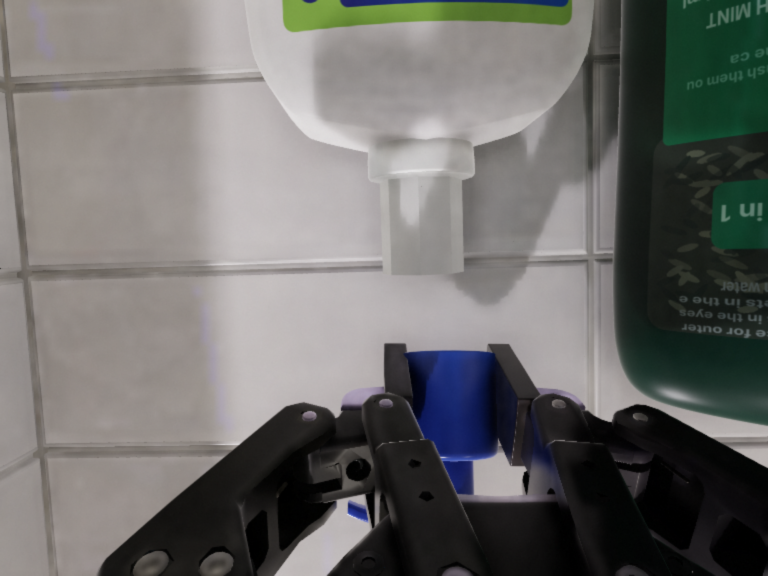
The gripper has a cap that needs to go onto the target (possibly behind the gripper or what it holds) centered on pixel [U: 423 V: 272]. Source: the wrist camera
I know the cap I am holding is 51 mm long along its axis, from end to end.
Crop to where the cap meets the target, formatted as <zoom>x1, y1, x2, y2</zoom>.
<zoom>220, 210, 550, 540</zoom>
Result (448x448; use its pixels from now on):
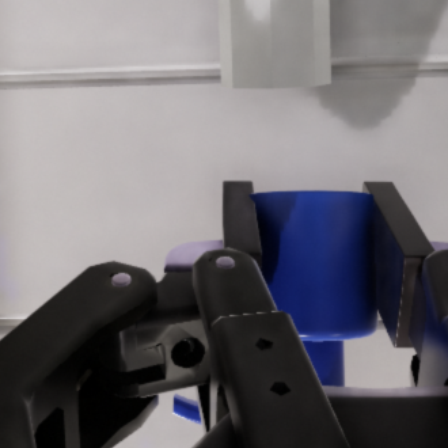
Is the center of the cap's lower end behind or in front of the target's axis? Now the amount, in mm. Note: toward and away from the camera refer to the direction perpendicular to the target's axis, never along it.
Unclear from this view: somewhere between 10.0 mm in front and 10.0 mm behind. I'd look again from closer, or from another side.
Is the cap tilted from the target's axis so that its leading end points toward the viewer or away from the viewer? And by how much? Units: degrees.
16° away
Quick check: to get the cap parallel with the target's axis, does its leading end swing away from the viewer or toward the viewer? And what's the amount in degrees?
16° toward
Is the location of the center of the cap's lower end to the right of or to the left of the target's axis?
right
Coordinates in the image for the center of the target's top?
[275, 85]
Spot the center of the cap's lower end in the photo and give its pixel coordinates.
[309, 195]
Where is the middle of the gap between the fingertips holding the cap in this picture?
[304, 219]
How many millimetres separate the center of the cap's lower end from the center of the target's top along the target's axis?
26.4 mm
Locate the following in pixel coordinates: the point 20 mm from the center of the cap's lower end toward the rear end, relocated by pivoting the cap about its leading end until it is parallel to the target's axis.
[311, 277]
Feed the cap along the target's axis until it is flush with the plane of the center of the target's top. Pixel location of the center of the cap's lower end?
[306, 83]
